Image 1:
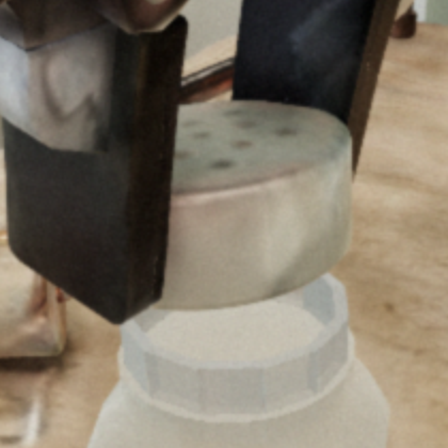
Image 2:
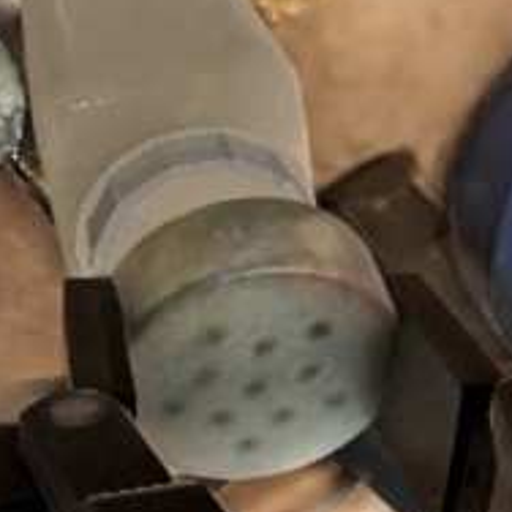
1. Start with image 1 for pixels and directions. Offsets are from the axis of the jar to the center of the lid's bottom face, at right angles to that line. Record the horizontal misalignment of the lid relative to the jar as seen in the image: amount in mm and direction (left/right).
2 mm left
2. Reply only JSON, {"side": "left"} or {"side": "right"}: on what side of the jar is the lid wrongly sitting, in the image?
{"side": "left"}
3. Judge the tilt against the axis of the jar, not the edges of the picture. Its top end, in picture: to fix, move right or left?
right
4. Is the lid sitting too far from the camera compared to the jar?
No
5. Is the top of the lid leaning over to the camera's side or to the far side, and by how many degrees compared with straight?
To the far side, 4.5 degrees.
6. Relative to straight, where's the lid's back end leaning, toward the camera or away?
It's leaning away from the camera.
